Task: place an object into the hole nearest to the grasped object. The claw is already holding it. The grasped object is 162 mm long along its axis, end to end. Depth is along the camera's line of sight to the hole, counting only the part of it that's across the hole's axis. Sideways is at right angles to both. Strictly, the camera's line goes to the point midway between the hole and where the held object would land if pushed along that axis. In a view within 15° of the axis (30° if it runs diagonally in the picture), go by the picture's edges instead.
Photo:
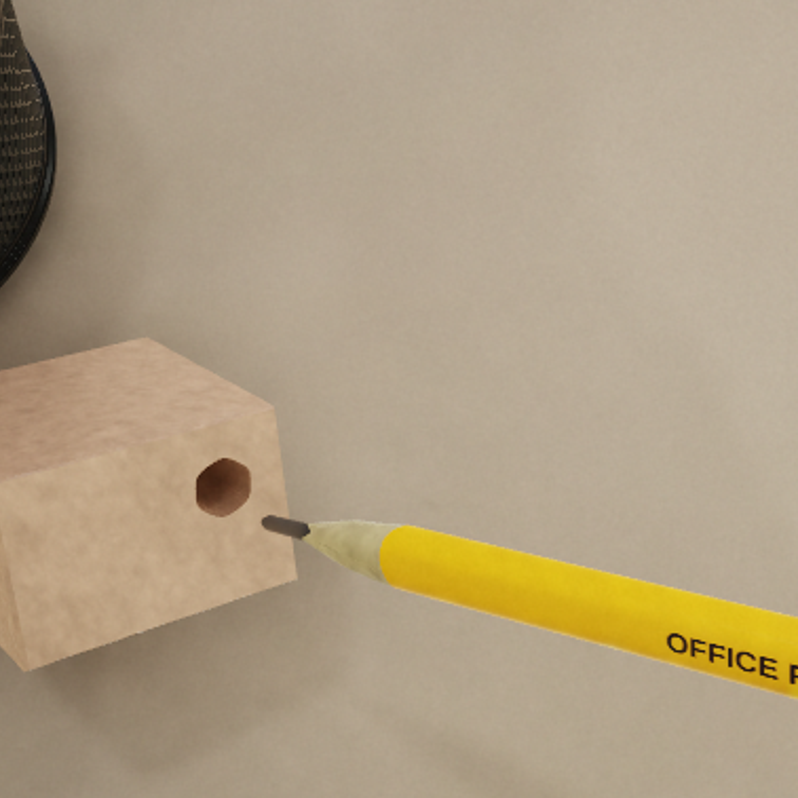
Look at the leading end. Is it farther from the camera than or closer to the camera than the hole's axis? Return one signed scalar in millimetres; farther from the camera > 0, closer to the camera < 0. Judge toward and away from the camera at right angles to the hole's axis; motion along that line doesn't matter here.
-3.7

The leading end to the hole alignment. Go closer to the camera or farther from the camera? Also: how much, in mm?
farther, 3.7 mm

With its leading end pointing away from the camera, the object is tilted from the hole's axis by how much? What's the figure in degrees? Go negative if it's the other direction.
-4

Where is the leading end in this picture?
[263, 521]

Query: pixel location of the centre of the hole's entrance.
[223, 487]

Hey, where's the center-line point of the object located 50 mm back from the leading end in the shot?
[563, 598]

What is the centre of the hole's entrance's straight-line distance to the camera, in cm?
21.5 cm

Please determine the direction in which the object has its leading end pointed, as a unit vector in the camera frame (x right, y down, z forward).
[-0.75, -0.13, 0.65]

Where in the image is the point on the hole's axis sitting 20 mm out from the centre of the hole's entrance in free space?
[294, 534]

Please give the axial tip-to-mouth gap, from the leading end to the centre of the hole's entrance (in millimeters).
18.4 mm

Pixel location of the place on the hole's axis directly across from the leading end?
[288, 530]

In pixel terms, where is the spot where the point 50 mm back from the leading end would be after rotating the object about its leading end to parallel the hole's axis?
[493, 674]

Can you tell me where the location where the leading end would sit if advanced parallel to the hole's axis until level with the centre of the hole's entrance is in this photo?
[199, 478]
